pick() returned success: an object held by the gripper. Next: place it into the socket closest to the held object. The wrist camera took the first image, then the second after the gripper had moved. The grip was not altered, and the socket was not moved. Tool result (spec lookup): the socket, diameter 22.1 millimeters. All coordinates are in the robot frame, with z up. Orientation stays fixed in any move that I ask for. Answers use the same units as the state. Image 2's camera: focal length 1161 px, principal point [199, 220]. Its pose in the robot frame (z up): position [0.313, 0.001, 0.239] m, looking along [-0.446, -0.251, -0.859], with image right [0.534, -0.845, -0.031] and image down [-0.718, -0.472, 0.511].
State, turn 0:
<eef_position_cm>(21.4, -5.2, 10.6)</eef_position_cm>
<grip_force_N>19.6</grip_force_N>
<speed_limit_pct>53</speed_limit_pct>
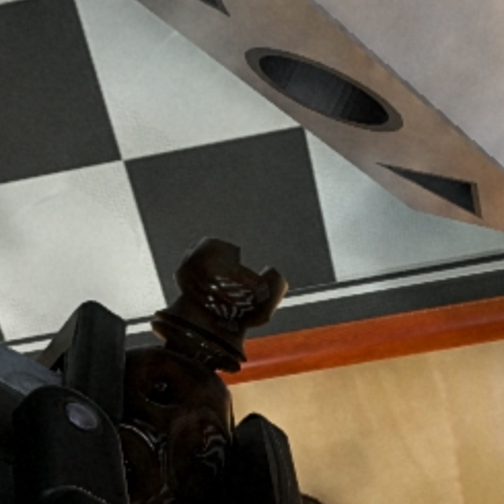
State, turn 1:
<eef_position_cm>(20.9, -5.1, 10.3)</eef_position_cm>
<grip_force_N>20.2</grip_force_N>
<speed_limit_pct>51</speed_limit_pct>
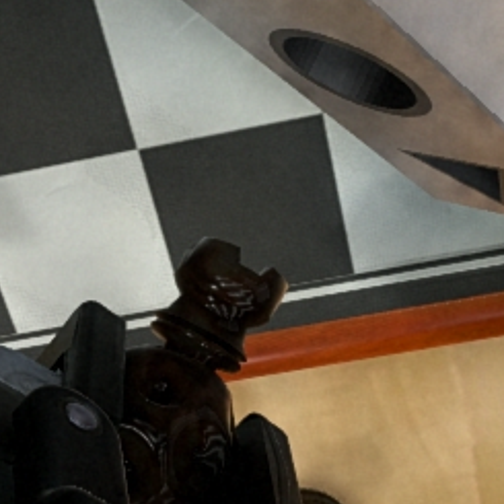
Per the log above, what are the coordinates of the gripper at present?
(20.9, -5.1, 10.3)
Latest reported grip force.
20.2 N
